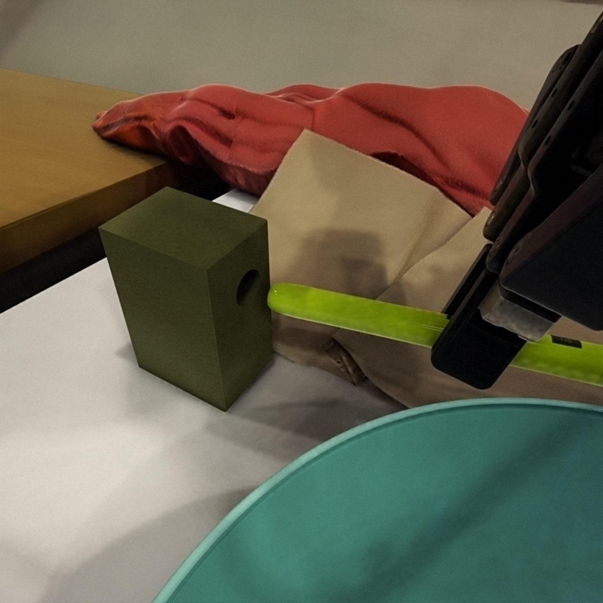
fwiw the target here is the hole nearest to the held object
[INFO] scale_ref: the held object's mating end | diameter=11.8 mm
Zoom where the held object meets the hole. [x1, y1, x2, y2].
[210, 190, 410, 390]
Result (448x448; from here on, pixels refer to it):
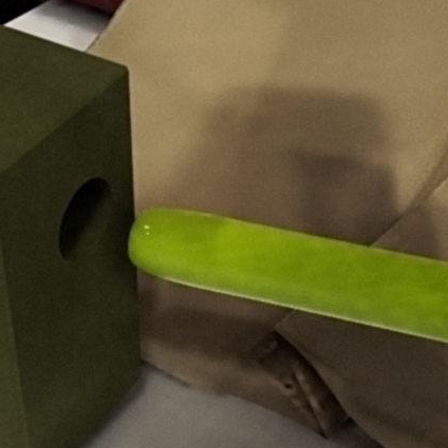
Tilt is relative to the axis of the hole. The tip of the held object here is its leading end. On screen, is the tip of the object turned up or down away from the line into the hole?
down
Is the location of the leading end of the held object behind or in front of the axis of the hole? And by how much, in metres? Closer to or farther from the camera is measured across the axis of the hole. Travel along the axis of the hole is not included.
0.0103 m behind
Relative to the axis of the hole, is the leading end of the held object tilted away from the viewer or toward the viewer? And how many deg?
11° toward
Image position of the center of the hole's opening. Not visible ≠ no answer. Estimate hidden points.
(86, 220)
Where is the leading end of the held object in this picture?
(134, 236)
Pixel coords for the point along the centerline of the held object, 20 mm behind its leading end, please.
(254, 261)
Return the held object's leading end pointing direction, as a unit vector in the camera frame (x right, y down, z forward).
[-0.96, -0.20, 0.20]
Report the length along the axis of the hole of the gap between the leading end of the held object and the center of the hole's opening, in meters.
0.0036
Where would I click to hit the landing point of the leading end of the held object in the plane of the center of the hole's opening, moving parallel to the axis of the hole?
(116, 228)
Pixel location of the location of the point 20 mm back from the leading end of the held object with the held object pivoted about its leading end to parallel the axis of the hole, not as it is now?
(242, 279)
